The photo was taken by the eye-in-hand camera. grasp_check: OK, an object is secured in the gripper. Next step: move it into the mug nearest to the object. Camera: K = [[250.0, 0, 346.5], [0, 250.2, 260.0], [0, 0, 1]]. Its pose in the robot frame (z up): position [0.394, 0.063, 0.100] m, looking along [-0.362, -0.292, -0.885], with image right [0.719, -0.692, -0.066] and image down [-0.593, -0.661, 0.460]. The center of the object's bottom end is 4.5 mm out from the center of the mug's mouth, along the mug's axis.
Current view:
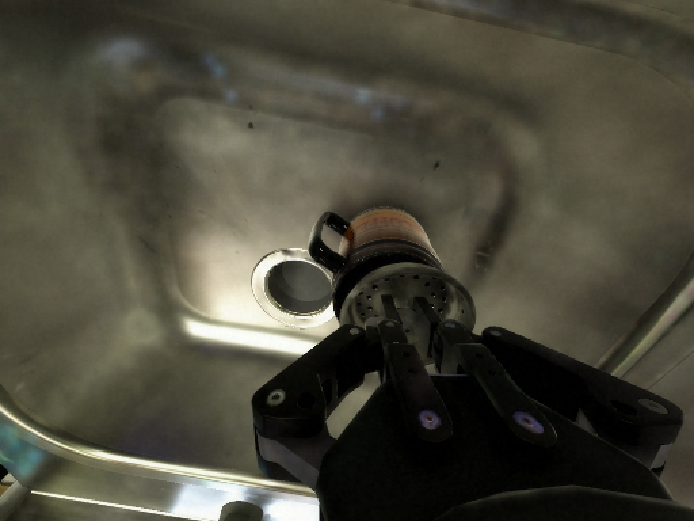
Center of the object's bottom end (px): [400, 301]
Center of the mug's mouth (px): [390, 306]
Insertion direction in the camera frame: [0.07, -0.46, 0.89]
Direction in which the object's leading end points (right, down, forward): [0.05, -0.52, 0.85]
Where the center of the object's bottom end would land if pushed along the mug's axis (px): [399, 297]

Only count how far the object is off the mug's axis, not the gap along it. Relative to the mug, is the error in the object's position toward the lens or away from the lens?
Toward the lens

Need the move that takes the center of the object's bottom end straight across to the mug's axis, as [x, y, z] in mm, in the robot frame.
[-9.9, -1.6, 0.0]

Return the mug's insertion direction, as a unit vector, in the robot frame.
[0.00, 0.00, -1.00]

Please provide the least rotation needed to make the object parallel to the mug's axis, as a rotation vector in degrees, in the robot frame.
[-4, 2, 0]

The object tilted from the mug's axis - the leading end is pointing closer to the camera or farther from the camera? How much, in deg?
Closer, 4 degrees

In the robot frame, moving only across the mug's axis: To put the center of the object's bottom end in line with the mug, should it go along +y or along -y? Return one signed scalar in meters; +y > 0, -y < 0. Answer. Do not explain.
-0.0016
